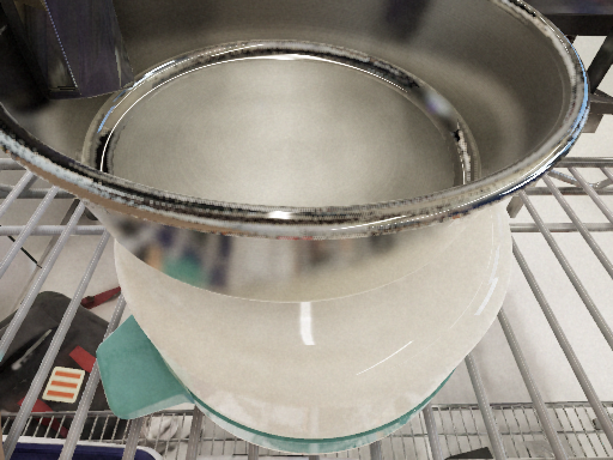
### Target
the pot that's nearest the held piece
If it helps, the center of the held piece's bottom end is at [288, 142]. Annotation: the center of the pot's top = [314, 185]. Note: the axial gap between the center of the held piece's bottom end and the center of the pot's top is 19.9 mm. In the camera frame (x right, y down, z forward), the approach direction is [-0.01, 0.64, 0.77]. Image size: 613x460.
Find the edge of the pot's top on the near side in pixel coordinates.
[318, 366]
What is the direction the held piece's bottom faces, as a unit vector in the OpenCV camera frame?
[-0.06, 0.61, 0.79]
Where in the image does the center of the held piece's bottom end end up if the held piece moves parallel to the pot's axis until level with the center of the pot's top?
[290, 200]
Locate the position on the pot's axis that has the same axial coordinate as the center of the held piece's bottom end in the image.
[317, 127]
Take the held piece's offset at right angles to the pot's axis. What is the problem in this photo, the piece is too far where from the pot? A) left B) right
A
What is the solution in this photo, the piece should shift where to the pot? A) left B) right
B
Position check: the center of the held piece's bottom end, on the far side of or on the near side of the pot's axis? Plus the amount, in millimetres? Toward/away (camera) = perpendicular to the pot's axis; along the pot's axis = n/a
Near side, 6.5 mm
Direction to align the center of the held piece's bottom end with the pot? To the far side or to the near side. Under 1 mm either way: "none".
Far side
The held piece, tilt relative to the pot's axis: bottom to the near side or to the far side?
Far side
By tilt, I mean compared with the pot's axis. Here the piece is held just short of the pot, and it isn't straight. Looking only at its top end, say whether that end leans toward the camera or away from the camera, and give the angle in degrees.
Toward the camera, 2°
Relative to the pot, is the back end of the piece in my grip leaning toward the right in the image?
Yes
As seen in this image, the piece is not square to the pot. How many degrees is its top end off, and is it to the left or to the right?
3 degrees, to the right
